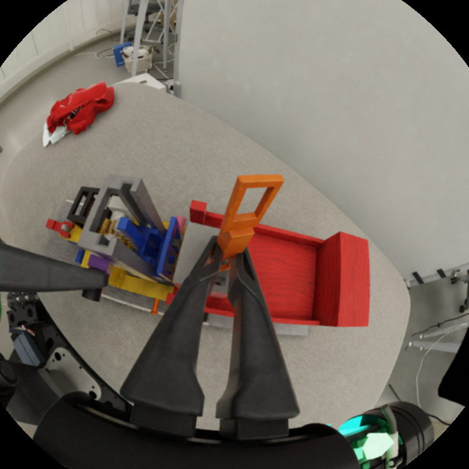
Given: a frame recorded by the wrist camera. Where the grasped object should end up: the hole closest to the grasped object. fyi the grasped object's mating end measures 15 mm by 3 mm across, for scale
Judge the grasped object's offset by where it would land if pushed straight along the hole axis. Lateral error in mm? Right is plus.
3.7 mm
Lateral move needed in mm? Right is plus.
-3.7 mm
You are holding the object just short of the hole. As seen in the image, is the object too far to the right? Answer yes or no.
Yes
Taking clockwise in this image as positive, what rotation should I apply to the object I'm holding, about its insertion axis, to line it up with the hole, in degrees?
+27°
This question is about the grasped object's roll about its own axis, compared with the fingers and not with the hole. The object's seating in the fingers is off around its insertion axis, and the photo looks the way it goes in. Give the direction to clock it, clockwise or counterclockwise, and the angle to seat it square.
clockwise, 28°
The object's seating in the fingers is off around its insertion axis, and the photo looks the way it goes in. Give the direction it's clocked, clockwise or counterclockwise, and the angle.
counterclockwise, 28°
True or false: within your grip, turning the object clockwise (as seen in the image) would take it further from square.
False
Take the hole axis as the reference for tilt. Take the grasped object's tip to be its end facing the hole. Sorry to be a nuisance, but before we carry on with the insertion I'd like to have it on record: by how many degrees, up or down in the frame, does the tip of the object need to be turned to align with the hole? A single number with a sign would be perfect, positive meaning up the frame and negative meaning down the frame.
+10°
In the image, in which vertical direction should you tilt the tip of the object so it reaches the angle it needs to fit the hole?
Up
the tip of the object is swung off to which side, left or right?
left
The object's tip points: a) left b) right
a
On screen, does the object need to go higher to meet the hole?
No
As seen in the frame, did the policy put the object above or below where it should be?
Above
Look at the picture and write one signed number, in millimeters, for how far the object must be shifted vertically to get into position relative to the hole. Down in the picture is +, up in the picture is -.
+5.7 mm
